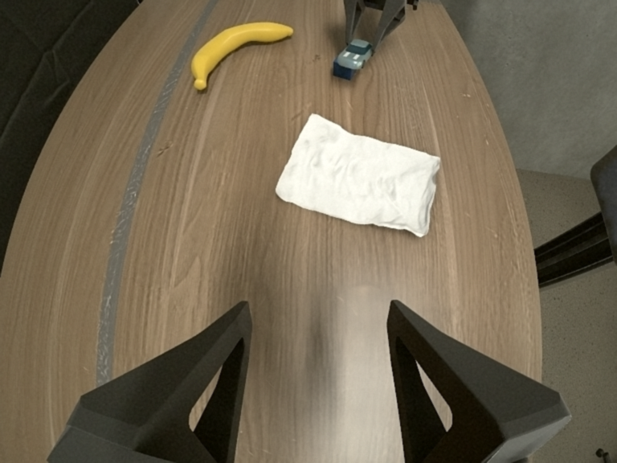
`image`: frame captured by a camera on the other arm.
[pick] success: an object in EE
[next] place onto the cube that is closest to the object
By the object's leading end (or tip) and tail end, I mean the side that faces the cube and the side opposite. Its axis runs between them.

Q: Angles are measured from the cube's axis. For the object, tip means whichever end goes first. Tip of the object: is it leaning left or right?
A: Left.
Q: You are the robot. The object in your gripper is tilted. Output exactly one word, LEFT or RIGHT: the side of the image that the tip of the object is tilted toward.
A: LEFT
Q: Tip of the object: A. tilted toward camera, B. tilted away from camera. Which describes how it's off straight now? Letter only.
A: A
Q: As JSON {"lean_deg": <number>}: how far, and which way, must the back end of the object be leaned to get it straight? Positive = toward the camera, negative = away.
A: {"lean_deg": 10}
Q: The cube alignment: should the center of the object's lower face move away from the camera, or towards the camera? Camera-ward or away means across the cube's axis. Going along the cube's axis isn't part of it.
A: away
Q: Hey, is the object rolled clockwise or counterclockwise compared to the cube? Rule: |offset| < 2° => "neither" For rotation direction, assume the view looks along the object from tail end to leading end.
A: neither
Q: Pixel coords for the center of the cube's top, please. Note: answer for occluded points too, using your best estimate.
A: (345,58)
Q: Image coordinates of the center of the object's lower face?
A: (356,58)
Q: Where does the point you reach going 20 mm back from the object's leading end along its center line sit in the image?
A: (358,44)
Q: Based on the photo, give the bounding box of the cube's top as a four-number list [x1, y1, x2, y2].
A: [332, 51, 358, 66]
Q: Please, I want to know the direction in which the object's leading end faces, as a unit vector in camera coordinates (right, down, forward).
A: [-0.03, 0.50, 0.87]
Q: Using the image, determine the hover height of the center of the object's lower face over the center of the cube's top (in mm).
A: 9.6 mm
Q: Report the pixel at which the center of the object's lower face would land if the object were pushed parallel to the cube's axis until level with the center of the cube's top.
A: (355,64)
